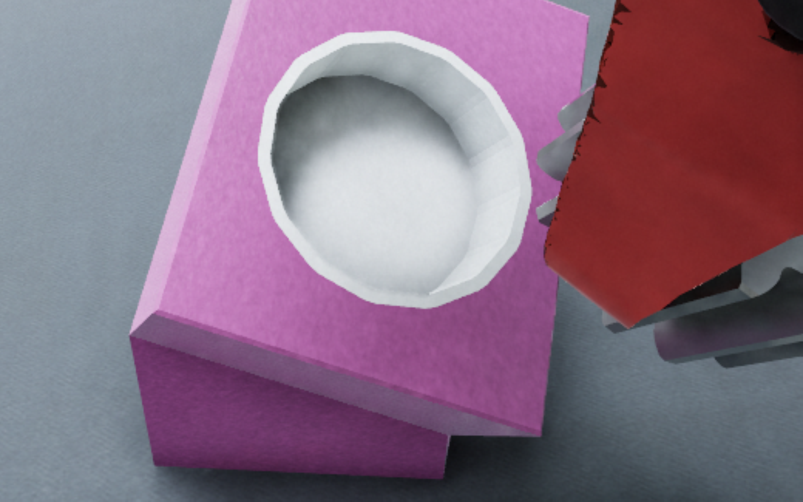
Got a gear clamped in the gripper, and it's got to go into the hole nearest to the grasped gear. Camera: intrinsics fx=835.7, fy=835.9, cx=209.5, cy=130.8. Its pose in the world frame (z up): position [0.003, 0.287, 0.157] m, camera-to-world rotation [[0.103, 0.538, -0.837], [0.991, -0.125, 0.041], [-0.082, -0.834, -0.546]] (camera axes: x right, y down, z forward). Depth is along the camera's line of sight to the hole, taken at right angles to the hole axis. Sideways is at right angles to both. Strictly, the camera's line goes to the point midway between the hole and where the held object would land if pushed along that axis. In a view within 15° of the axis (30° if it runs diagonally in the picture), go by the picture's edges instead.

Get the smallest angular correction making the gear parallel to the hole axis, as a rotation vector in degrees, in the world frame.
[-2, 3, 1]
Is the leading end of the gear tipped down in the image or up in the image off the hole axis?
down
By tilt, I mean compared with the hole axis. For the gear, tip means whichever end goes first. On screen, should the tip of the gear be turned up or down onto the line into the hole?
up
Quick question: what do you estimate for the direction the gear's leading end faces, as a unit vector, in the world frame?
[-0.58, -0.16, -0.80]
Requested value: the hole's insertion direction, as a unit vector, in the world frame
[-0.62, -0.20, -0.76]
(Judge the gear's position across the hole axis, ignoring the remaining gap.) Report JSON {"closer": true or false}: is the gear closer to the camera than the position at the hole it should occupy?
{"closer": false}
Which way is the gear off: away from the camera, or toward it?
away
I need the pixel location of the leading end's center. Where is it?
[673, 215]
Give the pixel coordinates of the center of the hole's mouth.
[398, 161]
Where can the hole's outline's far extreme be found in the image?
[500, 115]
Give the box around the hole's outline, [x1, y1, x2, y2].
[271, 42, 519, 293]
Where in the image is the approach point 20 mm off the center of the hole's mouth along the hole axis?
[452, 122]
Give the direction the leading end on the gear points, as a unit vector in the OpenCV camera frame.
[-0.15, 0.37, 0.92]
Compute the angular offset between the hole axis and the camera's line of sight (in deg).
30 deg
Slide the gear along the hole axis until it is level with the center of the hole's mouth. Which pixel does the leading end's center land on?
[557, 253]
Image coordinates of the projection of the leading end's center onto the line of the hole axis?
[480, 102]
